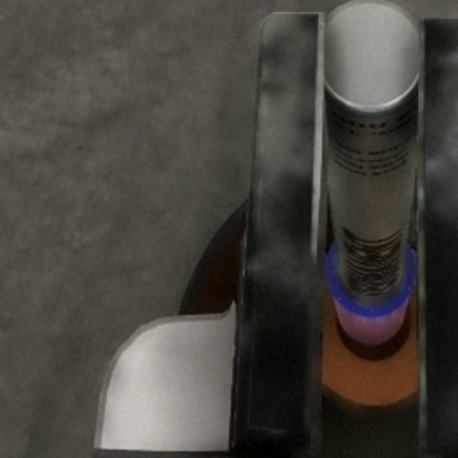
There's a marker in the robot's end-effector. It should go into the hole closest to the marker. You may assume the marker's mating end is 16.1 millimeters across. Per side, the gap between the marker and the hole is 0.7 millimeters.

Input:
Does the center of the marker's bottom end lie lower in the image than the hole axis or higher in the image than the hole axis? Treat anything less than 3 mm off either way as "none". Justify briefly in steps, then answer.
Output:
Lower end at [370, 306], hole at [373, 317]
Gap along the axis ≈ 1.5 mm
Pushed straight in, it lands at [370, 307]
Its miss has a component of 9.9 px toward the top of the picture
Scale that way ≈ 4.91 px/mm
Offset = 9.9 / 4.91 = 2.0 mm
Answer: none
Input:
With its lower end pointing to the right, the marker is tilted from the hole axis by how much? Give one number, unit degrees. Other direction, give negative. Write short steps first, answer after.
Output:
Lower end at [370, 306]
50 mm back along its center line: [370, 263]
If it were straight, that would be at [371, 263]
The difference has a component of 1.1 px to the left
At about 5.24 px/mm, that's 1.1 / 5.24 = 0.2 mm
Its top leans asin(0.2 / 50) = 0° that way
Answer: 0
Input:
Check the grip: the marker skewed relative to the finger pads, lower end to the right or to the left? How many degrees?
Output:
0°
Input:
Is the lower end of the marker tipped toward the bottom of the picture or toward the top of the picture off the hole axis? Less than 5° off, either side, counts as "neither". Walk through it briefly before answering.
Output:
Lower end at [370, 306]
50 mm back along its center line: [370, 263]
If it were straight, that would be at [371, 263]
The difference has a component of 0.1 px toward the bottom of the picture
At about 5.74 px/mm, that's 0.1 / 5.74 = 0.0 mm
Its top leans asin(0.0 / 50) = 0° that way
Answer: neither
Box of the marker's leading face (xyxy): [336, 268, 405, 345]
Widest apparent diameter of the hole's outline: 86 px
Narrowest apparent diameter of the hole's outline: 76 px
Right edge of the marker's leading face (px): [405, 306]
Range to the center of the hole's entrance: 28.3 cm
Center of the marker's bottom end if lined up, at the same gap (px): [373, 316]
